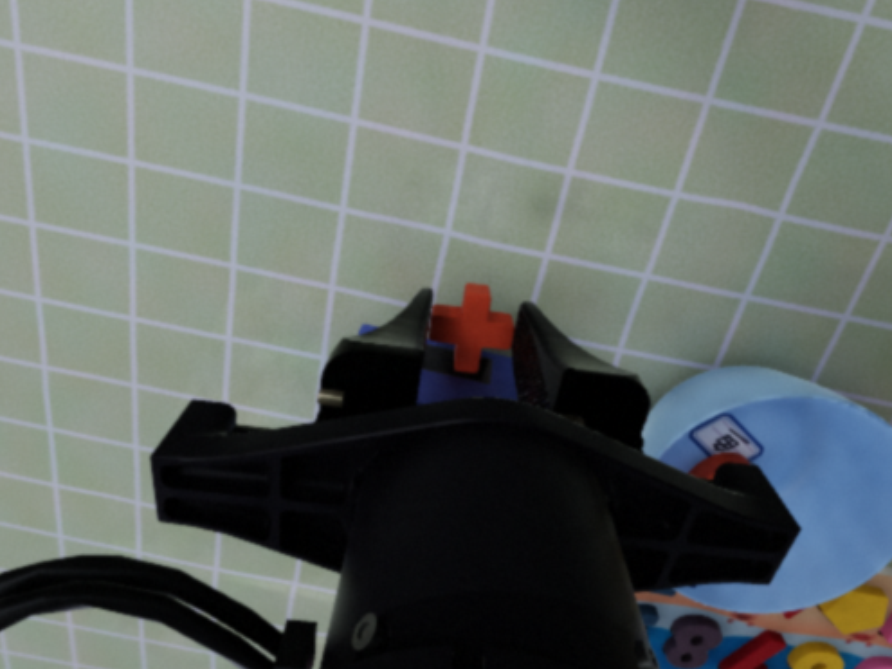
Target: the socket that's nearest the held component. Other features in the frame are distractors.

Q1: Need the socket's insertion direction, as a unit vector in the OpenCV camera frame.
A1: [-0.20, 0.79, 0.58]

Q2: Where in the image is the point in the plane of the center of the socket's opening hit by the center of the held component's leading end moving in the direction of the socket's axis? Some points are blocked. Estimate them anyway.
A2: [462, 373]

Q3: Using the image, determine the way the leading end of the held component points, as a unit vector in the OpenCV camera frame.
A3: [-0.15, 0.95, 0.28]

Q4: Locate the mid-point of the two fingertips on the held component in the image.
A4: [472, 320]

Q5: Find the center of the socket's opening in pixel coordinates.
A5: [448, 361]

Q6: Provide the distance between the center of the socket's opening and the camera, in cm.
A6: 21.8 cm

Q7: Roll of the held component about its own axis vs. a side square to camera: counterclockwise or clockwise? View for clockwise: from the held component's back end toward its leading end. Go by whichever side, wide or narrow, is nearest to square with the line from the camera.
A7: Counterclockwise

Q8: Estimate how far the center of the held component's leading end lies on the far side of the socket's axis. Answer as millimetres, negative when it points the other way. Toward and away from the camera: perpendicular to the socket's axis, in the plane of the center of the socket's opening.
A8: -4

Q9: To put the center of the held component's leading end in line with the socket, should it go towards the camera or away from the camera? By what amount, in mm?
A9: 4 mm away

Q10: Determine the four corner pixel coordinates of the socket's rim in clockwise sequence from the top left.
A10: [412, 341], [488, 359], [486, 382], [406, 364]

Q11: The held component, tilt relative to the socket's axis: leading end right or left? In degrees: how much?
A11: 7° right

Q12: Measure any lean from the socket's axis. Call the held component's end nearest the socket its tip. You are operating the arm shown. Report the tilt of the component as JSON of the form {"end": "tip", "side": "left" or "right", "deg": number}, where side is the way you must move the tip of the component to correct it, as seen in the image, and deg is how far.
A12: {"end": "tip", "side": "left", "deg": 7}

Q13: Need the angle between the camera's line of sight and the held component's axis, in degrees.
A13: 62

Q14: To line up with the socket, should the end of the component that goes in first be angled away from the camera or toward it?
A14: away

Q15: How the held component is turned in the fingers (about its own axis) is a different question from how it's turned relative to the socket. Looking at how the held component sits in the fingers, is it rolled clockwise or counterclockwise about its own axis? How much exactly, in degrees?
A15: 1° clockwise

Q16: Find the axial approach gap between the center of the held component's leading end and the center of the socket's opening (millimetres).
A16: 5

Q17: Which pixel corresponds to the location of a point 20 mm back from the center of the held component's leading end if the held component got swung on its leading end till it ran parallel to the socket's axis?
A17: [476, 330]

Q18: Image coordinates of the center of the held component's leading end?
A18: [465, 365]

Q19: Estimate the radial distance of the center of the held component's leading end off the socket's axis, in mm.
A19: 8

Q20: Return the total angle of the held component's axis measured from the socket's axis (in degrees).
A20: 20
